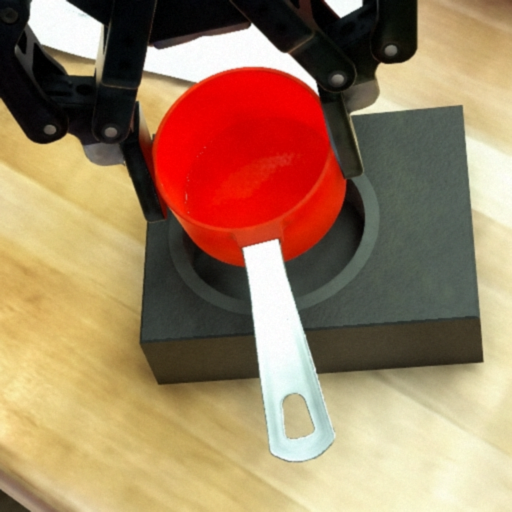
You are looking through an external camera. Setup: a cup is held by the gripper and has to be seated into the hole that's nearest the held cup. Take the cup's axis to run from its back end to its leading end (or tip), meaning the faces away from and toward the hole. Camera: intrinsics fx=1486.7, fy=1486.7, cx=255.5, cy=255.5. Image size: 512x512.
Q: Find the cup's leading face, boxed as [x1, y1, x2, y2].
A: [180, 116, 345, 268]
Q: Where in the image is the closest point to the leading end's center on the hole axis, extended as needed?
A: [268, 205]
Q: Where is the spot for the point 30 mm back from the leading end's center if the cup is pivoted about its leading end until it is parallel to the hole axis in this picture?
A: [248, 138]
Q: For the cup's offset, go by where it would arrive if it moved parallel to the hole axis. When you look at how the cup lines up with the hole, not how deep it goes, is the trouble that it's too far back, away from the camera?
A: Yes
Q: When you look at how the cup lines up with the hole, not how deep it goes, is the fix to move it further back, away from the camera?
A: No
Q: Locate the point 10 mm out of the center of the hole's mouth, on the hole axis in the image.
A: [268, 207]
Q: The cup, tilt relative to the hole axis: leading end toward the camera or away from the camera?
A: away
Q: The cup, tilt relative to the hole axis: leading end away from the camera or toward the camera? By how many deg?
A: away, 8.1 degrees
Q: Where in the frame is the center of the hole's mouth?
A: [273, 223]
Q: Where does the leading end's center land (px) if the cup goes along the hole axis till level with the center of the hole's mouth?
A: [267, 208]
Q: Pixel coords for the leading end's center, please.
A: [262, 190]
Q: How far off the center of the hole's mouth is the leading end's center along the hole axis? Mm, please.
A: 11.0 mm
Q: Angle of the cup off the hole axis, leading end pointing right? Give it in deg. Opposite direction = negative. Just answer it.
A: 5.1
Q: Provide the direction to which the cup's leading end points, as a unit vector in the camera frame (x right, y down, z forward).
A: [0.22, 0.40, 0.89]
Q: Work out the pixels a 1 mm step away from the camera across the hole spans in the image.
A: 2.3
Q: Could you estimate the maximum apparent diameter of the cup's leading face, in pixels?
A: 170 px
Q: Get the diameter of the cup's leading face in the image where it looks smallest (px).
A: 147 px
